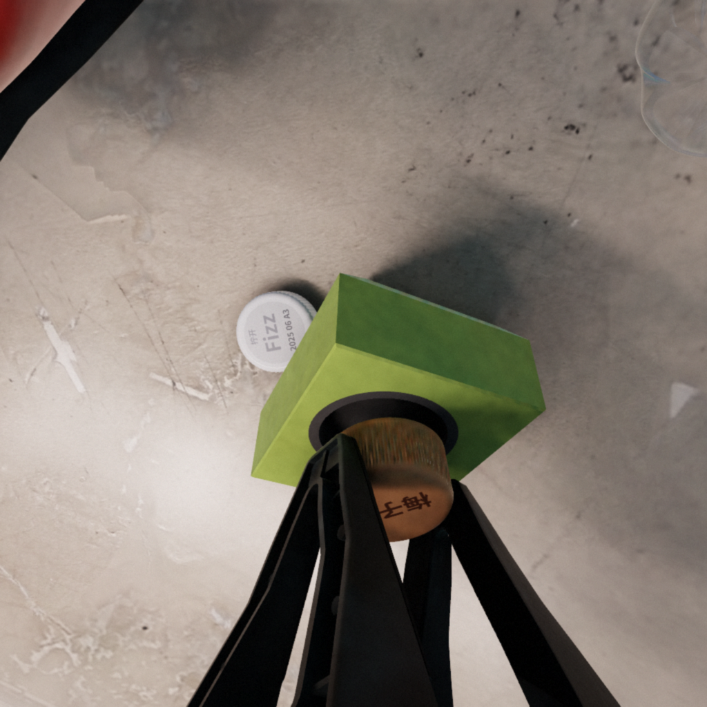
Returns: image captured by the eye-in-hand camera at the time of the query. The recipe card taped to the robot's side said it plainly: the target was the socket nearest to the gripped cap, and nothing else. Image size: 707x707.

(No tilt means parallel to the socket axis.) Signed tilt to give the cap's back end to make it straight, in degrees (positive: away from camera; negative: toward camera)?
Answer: +8°
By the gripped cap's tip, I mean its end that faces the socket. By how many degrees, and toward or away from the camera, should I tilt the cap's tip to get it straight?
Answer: 8 degrees, toward the camera.
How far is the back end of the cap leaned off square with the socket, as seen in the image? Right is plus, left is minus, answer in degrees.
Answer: 4°
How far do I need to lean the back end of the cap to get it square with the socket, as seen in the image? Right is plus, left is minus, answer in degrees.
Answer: -4°
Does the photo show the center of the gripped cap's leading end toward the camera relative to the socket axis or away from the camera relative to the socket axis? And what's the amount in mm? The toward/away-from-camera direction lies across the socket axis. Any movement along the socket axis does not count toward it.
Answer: 0.6 mm away
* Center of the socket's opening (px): (382, 436)
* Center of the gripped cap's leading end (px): (384, 458)
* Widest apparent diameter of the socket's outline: 129 px
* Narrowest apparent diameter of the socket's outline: 71 px
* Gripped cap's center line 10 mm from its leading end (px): (388, 491)
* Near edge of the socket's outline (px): (382, 398)
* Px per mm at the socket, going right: 3.9
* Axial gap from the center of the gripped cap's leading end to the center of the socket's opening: 5.9 mm
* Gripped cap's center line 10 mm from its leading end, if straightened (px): (385, 494)
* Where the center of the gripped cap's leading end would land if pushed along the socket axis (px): (384, 438)
